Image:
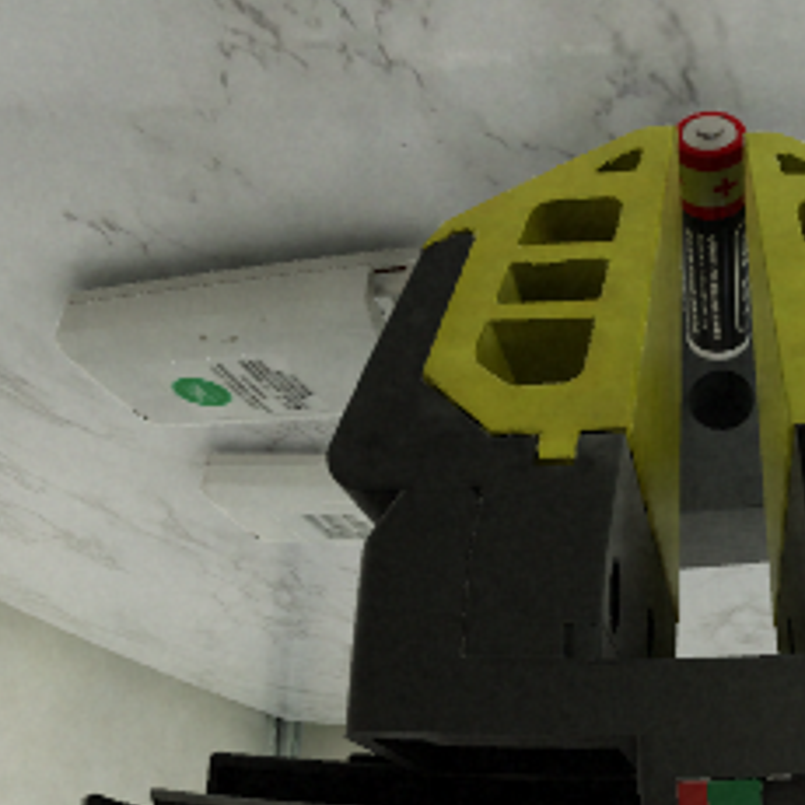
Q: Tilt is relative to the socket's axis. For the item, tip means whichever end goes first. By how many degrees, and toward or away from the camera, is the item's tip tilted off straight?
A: 10 degrees, toward the camera.
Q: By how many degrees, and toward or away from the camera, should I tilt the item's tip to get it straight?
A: 10 degrees, away from the camera.
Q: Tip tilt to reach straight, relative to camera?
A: 10° away from the camera.
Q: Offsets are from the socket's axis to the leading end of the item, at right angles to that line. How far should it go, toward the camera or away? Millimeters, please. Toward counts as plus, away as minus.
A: +1.9 mm
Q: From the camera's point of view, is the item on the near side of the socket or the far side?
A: The far side.
